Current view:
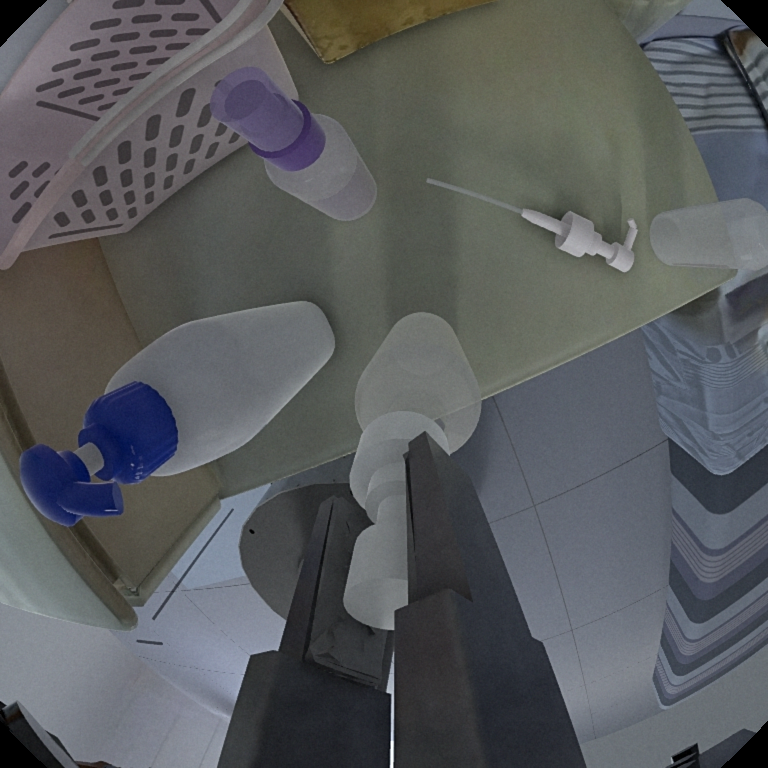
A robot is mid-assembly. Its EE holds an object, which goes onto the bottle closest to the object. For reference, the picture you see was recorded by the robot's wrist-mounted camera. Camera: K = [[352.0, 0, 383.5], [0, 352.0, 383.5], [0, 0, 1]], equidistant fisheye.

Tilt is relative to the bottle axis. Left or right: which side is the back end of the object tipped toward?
Right
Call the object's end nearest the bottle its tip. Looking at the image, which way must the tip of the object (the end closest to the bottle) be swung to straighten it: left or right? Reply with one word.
right
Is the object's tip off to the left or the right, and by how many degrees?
The left, 3°
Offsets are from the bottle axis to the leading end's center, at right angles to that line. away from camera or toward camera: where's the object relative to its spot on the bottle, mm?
away from camera, 2 mm
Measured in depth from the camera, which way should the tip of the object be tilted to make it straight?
Away from the camera
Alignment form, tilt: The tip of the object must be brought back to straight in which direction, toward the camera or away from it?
The tip must be brought back 4° away from the camera.
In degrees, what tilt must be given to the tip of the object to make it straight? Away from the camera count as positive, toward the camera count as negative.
+4°
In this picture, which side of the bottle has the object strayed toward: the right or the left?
It has strayed toward the left.
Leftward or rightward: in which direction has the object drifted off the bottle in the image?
Leftward
